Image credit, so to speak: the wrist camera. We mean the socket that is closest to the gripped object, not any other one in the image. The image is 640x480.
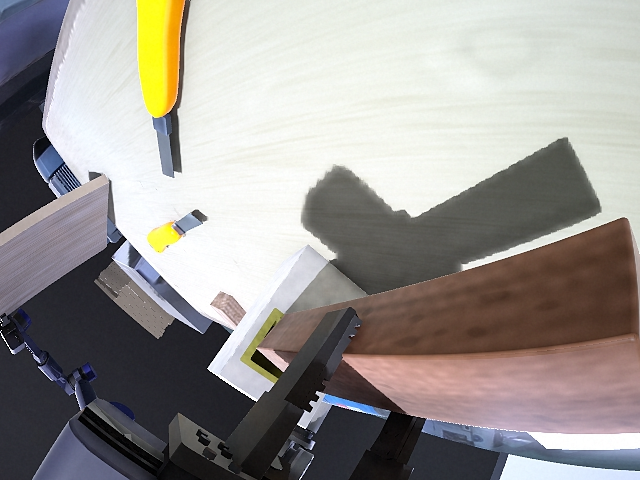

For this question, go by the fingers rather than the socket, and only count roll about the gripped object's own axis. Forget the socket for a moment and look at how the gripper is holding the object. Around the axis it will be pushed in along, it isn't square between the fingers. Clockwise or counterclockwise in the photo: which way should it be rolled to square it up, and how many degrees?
counterclockwise, 6 degrees

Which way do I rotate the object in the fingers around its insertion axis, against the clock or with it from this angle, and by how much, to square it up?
Against the clock, 6°

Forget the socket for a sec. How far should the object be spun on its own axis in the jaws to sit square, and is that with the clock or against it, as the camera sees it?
6 degrees against the clock

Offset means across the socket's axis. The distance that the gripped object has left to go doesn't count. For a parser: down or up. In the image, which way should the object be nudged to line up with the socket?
down

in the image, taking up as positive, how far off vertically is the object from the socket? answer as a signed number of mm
+4.1 mm

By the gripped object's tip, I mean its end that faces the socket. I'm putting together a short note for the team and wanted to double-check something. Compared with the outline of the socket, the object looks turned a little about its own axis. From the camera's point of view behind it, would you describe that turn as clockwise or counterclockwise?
Clockwise

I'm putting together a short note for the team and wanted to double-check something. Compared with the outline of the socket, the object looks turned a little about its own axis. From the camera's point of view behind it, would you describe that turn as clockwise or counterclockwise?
Clockwise

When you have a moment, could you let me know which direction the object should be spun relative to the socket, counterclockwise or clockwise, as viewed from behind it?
Counterclockwise
